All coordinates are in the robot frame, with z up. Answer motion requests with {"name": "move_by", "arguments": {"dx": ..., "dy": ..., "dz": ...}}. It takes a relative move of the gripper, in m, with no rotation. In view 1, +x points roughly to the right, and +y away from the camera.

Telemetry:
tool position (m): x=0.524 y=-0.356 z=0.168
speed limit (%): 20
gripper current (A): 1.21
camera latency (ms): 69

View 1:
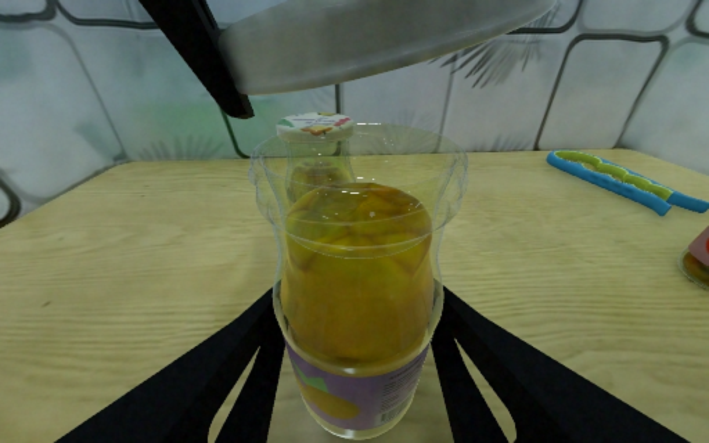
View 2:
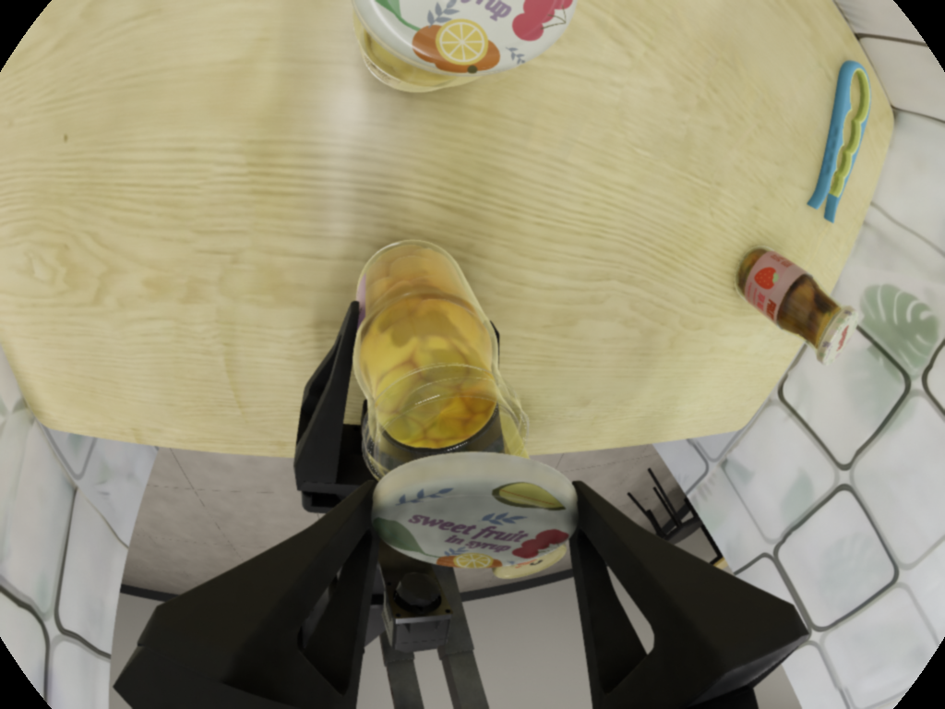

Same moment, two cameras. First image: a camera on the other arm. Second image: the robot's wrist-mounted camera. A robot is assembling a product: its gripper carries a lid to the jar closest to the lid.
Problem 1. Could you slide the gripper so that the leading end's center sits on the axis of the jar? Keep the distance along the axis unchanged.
{"name": "move_by", "arguments": {"dx": -0.003, "dy": 0.001, "dz": 0.000}}
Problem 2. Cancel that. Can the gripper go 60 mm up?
{"name": "move_by", "arguments": {"dx": 0.000, "dy": 0.000, "dz": 0.060}}
